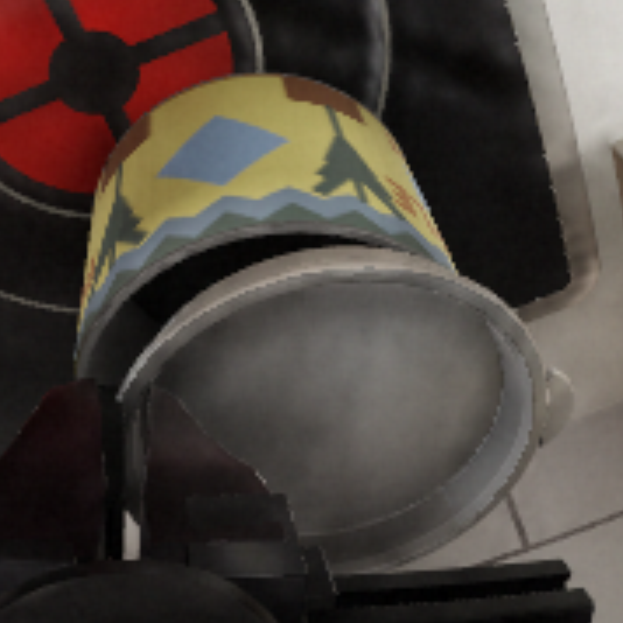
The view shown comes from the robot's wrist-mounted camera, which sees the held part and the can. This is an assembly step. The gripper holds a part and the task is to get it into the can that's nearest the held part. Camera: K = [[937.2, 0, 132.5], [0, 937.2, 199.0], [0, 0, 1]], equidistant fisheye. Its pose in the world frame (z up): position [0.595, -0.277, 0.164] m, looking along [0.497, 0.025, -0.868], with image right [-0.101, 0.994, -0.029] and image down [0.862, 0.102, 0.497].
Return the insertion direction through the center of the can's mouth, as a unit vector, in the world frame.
[0.00, 0.00, -1.00]
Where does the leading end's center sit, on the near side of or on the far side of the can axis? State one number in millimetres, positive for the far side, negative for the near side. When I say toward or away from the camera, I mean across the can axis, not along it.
2.3
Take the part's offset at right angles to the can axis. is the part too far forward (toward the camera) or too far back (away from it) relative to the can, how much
too far back, 2.3 mm
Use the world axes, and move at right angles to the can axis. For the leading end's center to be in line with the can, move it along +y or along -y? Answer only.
-y
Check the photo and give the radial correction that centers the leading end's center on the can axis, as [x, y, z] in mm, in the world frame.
[-0.1, -6.5, 0.0]
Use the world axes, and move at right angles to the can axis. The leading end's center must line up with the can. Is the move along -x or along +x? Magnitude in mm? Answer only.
-x, 0.1 mm
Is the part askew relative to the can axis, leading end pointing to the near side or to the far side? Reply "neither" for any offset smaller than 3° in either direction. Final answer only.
neither
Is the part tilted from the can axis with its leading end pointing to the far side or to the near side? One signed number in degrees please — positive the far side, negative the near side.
0
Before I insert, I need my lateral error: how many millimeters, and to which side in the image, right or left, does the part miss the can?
6.1 mm, right
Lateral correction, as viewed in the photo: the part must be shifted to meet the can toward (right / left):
Left
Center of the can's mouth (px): (281, 400)
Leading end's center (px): (324, 406)
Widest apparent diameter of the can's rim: 388 px
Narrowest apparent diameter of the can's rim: 287 px
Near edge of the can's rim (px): (250, 237)
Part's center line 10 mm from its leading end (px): (334, 453)
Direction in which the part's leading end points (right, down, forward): [0.01, -0.50, 0.87]
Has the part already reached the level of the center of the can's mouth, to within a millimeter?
Yes
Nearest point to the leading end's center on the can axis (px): (282, 403)
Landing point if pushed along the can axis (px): (323, 404)
